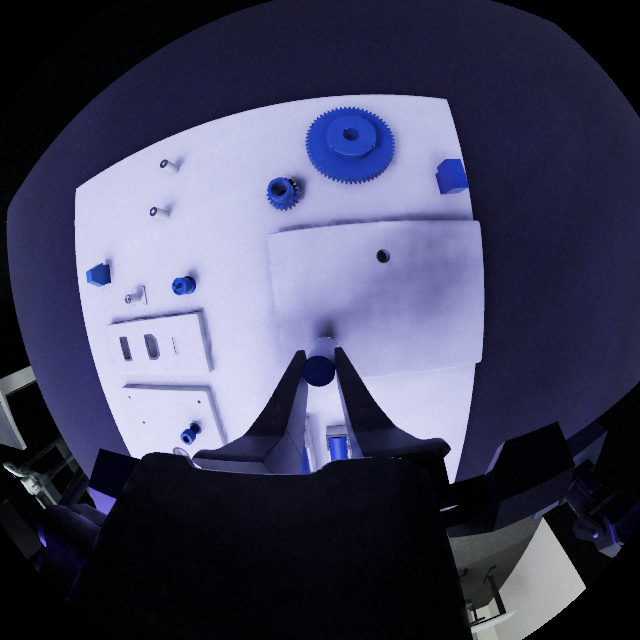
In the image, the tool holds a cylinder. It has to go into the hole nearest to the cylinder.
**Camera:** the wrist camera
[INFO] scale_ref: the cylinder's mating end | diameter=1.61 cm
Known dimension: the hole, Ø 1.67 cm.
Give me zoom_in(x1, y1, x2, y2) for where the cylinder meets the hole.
zoom_in(270, 330, 370, 430)
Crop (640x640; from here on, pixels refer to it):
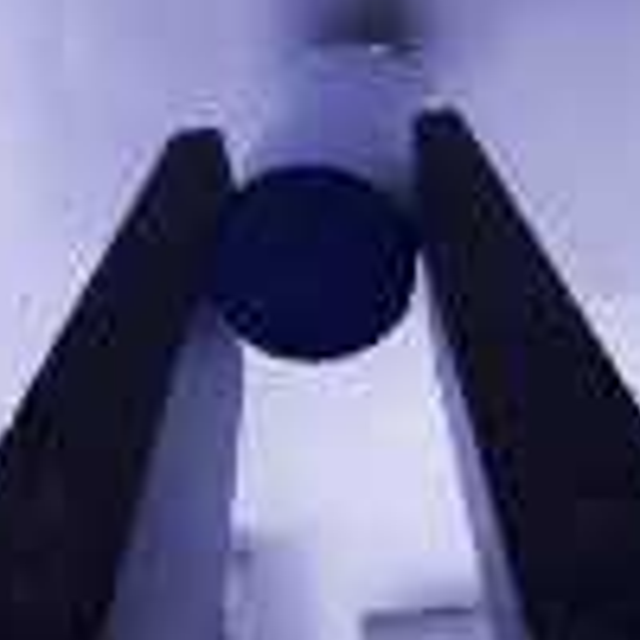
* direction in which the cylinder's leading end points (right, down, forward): [0.08, -0.12, 0.99]
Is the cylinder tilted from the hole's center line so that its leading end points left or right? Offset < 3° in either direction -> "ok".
ok
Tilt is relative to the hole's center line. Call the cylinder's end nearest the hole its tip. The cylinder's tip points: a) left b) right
b
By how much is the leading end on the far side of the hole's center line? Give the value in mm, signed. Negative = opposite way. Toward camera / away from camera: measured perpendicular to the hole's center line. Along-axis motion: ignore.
-2
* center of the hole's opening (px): (354, 118)
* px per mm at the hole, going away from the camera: 8.9
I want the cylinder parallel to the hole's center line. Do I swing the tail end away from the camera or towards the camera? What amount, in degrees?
away, 5°
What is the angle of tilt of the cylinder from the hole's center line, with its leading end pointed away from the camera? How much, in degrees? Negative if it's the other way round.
5
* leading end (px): (353, 117)
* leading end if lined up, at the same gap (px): (352, 131)
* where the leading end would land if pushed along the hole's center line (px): (355, 105)
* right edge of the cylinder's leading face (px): (430, 129)
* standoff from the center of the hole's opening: 4 mm
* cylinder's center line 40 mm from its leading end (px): (322, 231)
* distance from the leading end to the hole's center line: 2 mm
